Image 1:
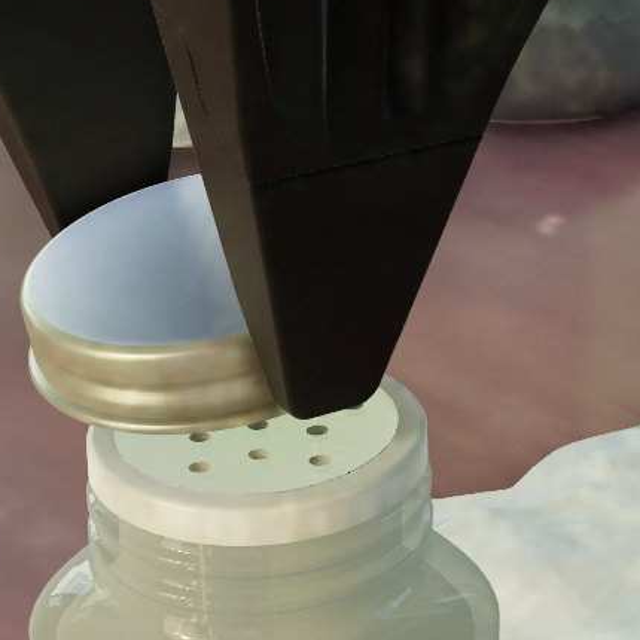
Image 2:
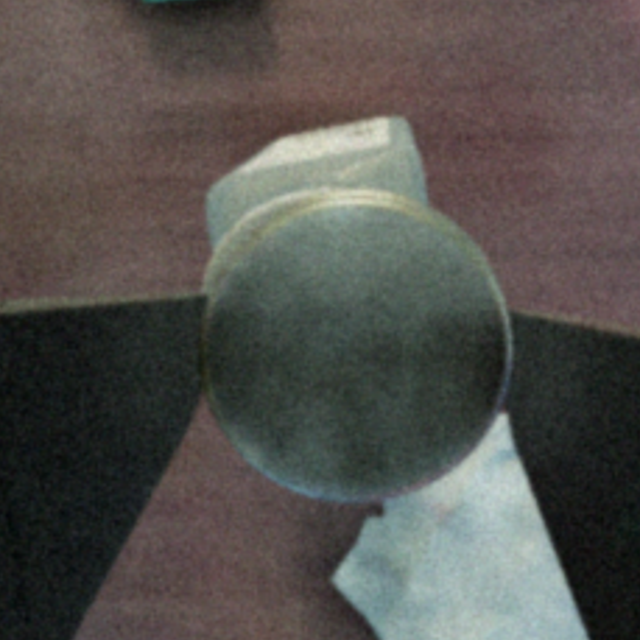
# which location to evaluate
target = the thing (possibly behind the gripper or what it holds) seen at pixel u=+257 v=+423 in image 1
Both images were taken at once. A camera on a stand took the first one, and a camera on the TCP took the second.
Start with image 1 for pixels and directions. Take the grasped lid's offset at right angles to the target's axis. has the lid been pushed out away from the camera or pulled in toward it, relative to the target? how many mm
pushed out away from the camera, 5.6 mm
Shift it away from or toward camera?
Toward
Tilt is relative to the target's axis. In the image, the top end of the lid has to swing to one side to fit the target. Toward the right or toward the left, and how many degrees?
Toward the right, 8°
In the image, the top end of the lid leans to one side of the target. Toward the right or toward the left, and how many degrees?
Toward the left, 8°
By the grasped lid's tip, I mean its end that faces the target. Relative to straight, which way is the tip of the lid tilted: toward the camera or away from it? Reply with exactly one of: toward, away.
away
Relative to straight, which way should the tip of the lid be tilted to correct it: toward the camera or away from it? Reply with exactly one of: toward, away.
toward
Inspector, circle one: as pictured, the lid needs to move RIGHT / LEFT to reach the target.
Right
